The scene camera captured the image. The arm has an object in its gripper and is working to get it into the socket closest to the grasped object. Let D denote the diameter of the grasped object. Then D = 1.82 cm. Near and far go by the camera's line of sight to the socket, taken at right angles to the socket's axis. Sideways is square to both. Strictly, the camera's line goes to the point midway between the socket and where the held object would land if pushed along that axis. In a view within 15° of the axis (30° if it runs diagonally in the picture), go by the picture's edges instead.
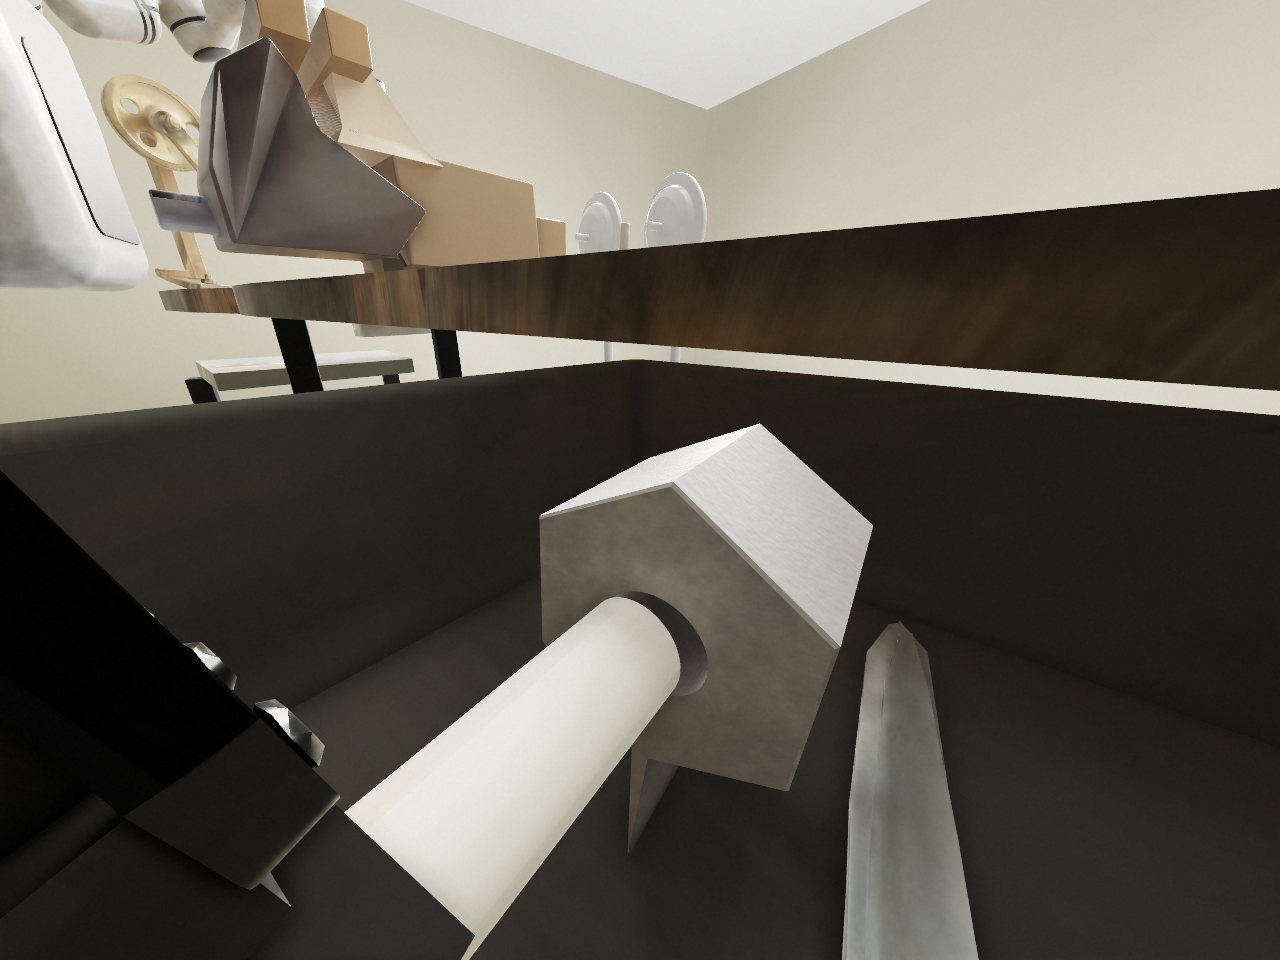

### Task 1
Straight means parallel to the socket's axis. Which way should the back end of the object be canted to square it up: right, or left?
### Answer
It should be canted right.
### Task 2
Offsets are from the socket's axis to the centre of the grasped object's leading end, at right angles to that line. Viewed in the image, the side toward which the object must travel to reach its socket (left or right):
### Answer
Right
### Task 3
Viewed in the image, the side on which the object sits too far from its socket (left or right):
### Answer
Left
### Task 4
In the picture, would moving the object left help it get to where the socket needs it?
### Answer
No
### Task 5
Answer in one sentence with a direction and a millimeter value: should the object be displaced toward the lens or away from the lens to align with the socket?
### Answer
It should be displaced 1.4 mm away from the lens.
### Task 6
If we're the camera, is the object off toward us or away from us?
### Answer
toward us
